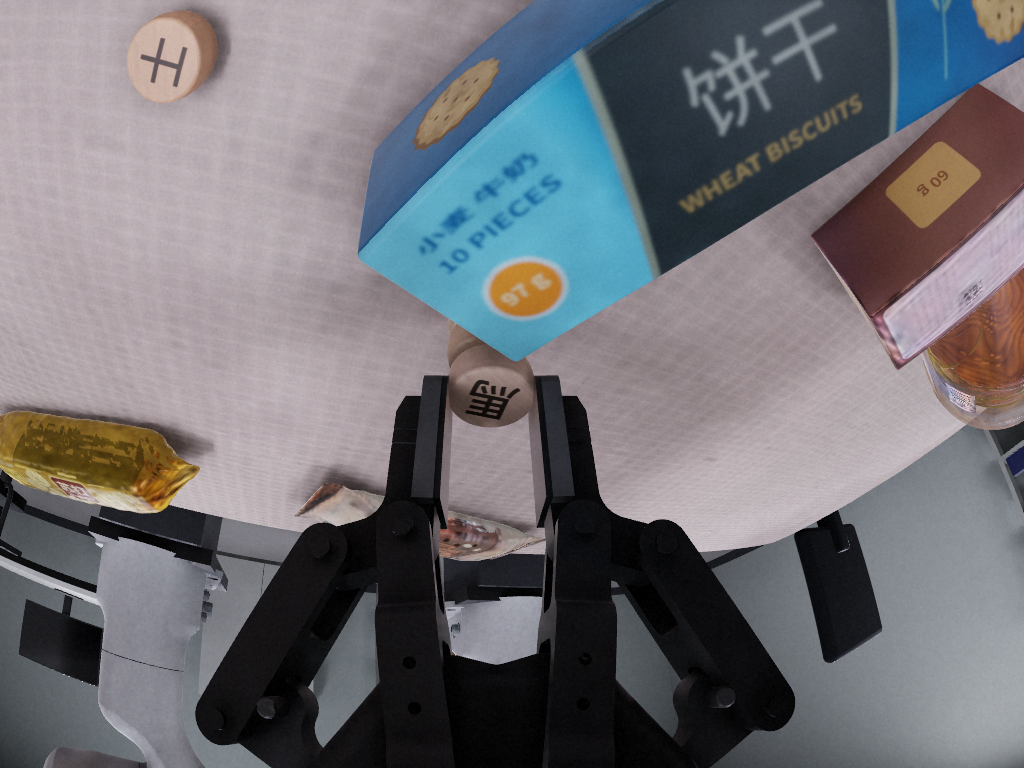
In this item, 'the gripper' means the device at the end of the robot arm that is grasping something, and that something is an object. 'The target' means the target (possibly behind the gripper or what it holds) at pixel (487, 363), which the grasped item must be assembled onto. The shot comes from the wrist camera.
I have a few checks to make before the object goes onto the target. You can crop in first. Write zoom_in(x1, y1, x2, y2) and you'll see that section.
zoom_in(400, 280, 570, 450)
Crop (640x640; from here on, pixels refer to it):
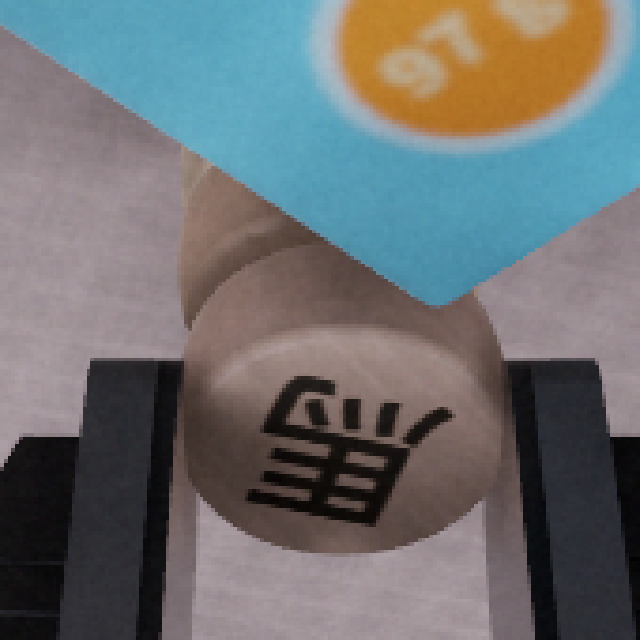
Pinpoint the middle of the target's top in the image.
(331, 314)
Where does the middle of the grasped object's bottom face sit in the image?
(341, 357)
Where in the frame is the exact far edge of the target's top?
(336, 403)
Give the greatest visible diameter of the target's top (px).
300 px
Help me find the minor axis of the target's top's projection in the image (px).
190 px
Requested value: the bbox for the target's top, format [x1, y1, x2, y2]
[181, 211, 480, 403]
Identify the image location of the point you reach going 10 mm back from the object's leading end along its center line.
(343, 449)
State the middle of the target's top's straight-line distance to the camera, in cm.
13.8 cm
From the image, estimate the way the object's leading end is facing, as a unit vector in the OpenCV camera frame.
[-0.05, -0.69, 0.72]
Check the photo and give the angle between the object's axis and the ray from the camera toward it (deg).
42.8°
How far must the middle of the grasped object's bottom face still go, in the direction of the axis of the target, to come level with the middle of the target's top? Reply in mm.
6.5 mm
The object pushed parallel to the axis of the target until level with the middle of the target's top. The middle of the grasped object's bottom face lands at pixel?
(338, 293)
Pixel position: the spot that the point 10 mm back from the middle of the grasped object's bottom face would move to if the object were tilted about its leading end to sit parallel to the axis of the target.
(348, 463)
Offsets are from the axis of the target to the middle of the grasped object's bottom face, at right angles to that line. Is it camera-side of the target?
Yes.
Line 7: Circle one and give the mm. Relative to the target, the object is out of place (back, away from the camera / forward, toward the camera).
Forward, toward the camera, 2.6 mm
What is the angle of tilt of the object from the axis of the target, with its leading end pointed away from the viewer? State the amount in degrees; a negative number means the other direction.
9.3
